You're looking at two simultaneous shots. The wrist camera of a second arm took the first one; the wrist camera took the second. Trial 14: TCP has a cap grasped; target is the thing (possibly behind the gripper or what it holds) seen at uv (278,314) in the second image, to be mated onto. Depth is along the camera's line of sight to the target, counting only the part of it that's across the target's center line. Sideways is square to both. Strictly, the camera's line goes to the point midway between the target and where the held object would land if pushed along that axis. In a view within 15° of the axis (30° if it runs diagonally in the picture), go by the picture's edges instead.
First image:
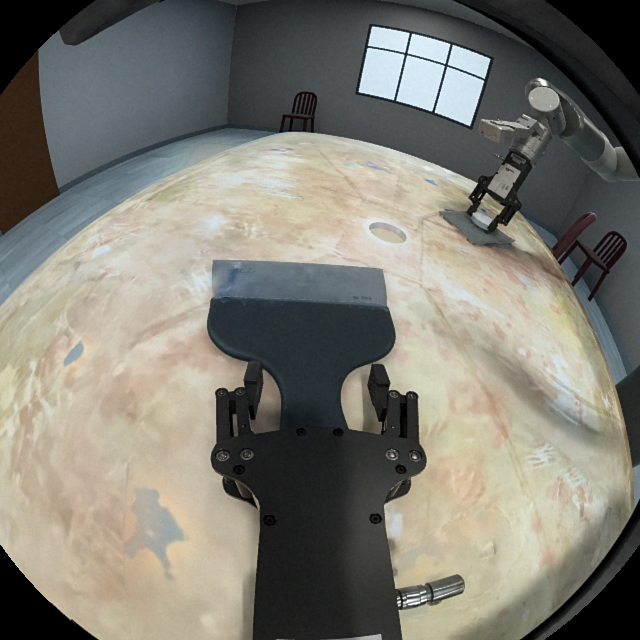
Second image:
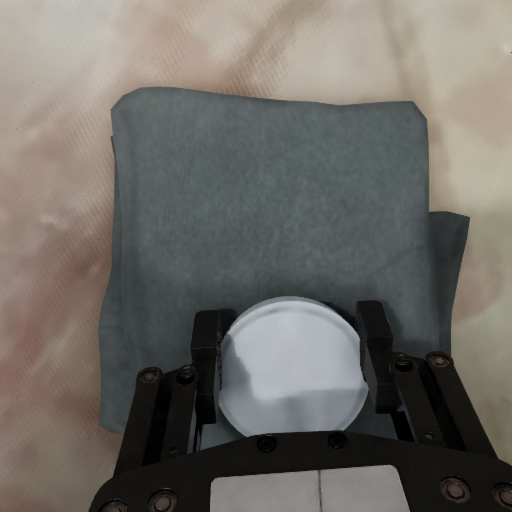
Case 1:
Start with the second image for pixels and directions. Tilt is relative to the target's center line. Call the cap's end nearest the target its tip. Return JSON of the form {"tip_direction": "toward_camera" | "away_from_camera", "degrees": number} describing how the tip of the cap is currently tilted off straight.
{"tip_direction": "away_from_camera", "degrees": 3.4}

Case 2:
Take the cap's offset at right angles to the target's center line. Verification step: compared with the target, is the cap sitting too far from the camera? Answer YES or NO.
YES

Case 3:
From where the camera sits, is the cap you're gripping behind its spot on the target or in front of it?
Behind

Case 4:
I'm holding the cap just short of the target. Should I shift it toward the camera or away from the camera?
I should shift it toward the camera.

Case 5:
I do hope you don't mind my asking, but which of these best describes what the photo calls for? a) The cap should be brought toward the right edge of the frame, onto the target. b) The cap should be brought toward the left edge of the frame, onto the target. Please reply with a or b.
b

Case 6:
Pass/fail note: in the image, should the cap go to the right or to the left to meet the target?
To the left

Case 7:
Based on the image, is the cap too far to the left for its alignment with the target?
No
